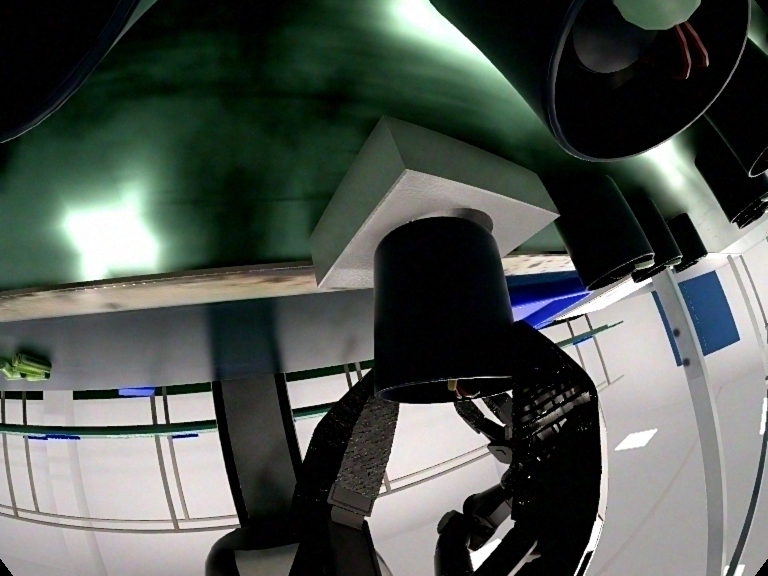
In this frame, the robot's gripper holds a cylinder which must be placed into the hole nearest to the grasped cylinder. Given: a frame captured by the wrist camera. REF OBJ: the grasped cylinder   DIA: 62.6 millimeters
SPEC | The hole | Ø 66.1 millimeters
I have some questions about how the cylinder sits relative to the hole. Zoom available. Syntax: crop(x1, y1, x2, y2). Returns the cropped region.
crop(310, 90, 610, 390)
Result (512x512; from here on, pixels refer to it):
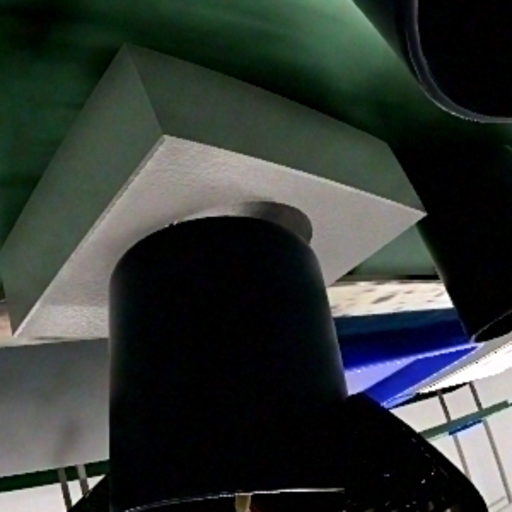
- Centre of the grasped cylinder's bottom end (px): (214, 281)
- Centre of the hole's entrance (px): (213, 266)
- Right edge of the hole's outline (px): (312, 231)
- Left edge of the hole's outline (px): (114, 302)
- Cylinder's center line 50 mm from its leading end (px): (232, 445)
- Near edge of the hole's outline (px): (194, 213)
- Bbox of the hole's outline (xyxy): [108, 201, 312, 315]
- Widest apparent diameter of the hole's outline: 214 px
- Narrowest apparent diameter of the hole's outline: 95 px
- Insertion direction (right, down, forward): [-0.24, -0.90, 0.36]
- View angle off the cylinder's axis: 57 deg
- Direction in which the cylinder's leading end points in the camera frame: [-0.02, -0.88, 0.47]
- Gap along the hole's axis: 7.3 mm
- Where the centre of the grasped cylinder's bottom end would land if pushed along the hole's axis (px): (207, 260)
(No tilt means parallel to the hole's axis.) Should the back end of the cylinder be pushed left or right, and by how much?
Right, 10°
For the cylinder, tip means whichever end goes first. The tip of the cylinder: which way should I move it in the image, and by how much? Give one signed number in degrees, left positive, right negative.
10°
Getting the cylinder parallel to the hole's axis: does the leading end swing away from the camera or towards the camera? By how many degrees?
Towards, 10 deg
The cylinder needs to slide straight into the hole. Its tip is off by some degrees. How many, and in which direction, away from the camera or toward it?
10 degrees, away from the camera.
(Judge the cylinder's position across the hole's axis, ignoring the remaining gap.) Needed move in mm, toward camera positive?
-5.3 mm
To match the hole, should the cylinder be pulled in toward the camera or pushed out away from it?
Pushed out
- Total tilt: 14 deg
